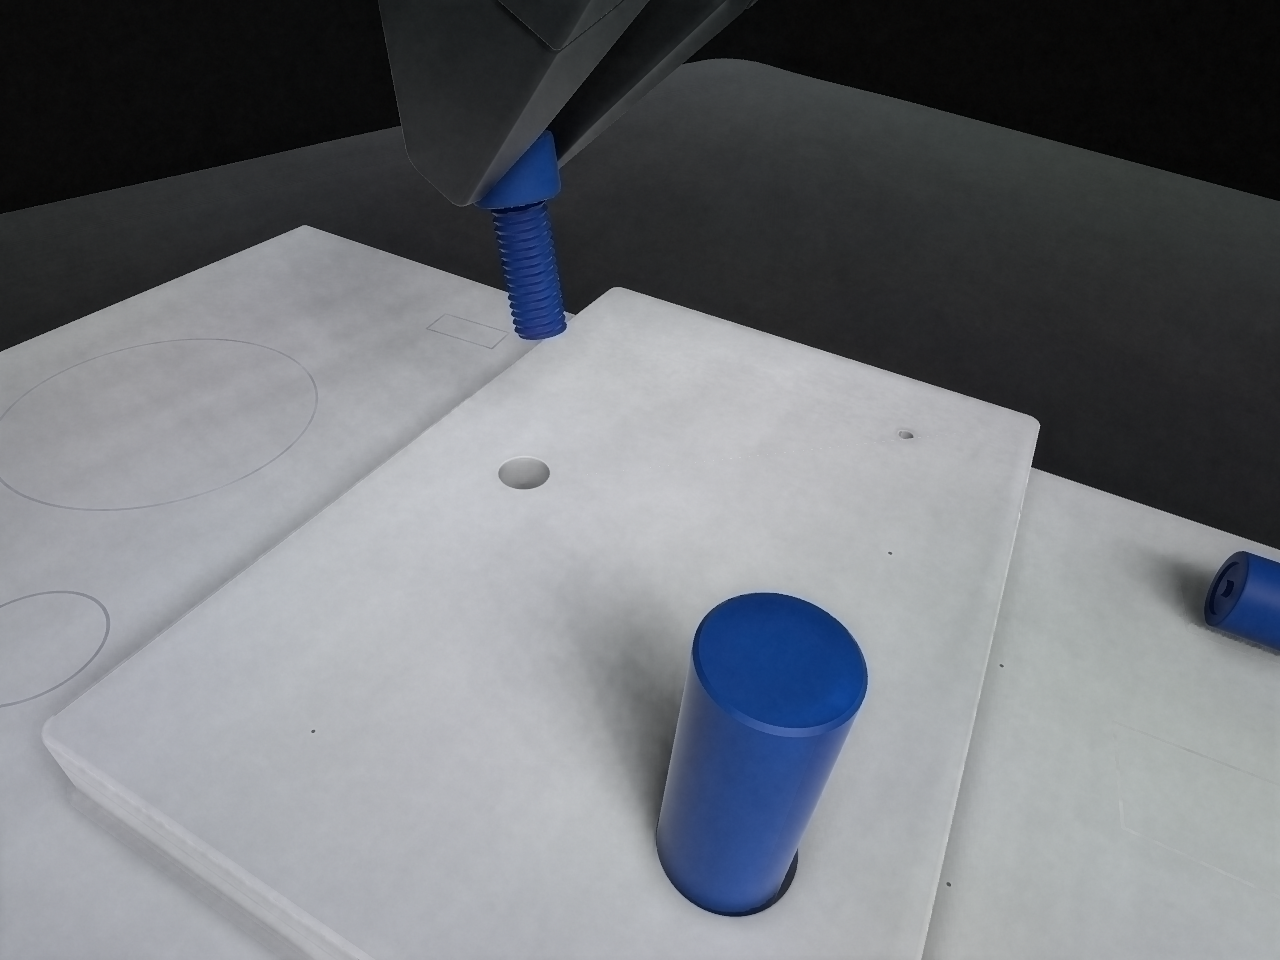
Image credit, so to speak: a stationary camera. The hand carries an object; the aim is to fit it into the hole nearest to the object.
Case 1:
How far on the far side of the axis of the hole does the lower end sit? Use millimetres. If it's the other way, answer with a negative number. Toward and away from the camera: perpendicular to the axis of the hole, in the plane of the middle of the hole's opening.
-1
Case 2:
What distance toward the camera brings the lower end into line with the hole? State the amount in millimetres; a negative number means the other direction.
-1
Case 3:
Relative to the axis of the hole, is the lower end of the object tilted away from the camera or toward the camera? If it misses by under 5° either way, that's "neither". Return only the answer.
Toward
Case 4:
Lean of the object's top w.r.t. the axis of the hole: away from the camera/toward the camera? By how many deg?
Away, 9°
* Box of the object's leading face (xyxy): [515, 320, 567, 340]
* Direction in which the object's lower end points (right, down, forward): [0.11, 0.84, 0.54]
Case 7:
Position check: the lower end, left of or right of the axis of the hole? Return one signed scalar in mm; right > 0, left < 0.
3
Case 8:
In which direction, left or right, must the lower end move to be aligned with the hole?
Left
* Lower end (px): [541, 330]
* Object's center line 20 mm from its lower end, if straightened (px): [540, 204]
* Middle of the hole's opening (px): [524, 472]
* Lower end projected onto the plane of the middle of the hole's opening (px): [541, 474]
